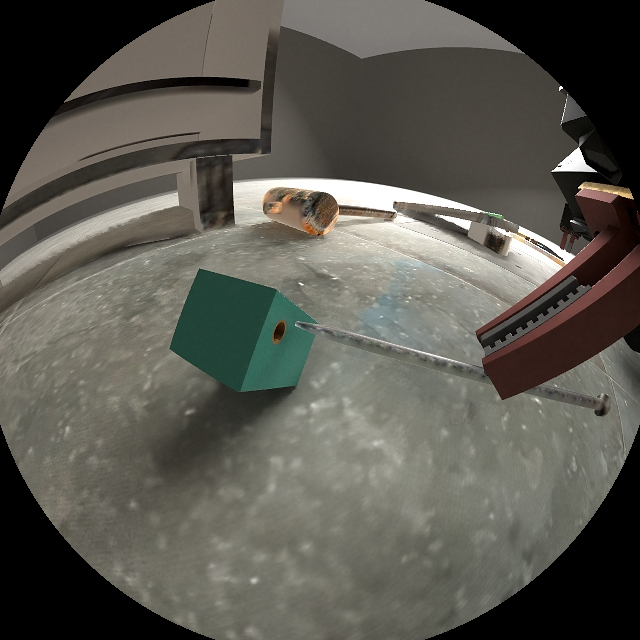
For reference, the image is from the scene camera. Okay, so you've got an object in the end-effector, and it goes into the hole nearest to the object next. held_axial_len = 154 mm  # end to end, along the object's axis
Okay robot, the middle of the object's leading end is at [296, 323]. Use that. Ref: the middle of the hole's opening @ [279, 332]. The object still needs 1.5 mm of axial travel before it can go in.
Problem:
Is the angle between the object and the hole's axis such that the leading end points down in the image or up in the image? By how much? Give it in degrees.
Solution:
Down, 2°
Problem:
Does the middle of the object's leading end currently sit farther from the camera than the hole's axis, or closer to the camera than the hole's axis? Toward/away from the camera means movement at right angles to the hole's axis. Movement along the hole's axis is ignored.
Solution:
Farther
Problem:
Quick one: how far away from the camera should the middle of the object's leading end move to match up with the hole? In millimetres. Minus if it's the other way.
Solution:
-8
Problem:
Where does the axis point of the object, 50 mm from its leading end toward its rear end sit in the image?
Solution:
[427, 360]
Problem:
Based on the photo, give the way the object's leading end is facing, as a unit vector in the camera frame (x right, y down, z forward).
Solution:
[-0.92, -0.25, 0.31]
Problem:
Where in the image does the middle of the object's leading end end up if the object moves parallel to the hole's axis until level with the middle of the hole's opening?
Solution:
[292, 322]
